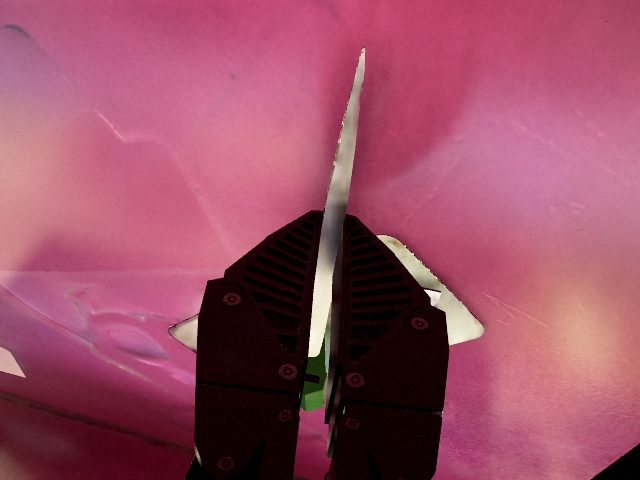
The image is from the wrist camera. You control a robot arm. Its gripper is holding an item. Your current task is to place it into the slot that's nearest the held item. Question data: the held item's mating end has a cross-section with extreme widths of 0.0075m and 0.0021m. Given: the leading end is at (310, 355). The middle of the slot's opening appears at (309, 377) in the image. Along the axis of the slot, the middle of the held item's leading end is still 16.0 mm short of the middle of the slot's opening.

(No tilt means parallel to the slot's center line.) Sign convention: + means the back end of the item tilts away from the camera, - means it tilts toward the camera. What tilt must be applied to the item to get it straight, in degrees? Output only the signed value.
-4

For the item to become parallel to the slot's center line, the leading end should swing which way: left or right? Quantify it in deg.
Right, 8°

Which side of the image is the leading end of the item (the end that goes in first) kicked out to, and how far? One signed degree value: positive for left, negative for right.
8°

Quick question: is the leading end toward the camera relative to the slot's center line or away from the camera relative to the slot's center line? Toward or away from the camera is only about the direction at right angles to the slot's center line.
Away

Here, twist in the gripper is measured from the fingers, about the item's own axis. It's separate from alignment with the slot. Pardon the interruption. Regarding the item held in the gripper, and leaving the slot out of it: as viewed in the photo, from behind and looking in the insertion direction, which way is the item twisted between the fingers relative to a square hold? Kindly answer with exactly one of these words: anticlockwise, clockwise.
anticlockwise

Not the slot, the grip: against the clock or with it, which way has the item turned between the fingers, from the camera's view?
against

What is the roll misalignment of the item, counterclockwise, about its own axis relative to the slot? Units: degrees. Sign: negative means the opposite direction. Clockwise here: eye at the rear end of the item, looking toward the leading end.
15

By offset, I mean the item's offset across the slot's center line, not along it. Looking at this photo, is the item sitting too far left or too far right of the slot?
It's sitting too far right.

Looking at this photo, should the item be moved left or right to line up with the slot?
It should be moved left.
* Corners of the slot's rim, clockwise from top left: (300, 372), (320, 376), (318, 383), (298, 379)
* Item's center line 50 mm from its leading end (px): (324, 276)
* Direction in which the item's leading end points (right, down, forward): [-0.12, 0.73, 0.68]
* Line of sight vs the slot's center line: 28°
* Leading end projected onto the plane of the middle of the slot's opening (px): (311, 373)
